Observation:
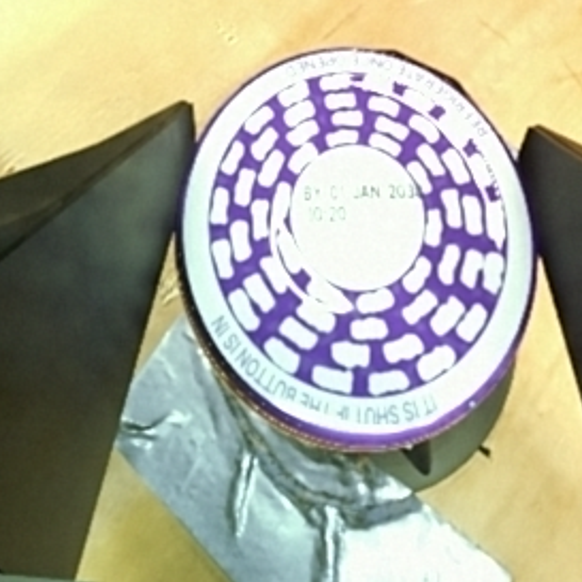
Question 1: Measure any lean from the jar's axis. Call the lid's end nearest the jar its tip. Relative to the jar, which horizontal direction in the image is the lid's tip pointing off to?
Left
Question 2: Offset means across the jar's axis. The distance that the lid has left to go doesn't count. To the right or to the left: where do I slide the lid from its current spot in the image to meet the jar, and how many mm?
To the right, 3 mm
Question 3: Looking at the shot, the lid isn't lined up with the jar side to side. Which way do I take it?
Right
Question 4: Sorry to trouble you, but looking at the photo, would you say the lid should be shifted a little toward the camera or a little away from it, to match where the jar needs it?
away
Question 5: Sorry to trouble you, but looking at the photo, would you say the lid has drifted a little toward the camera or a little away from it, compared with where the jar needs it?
toward
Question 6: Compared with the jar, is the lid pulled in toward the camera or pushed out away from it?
Pulled in
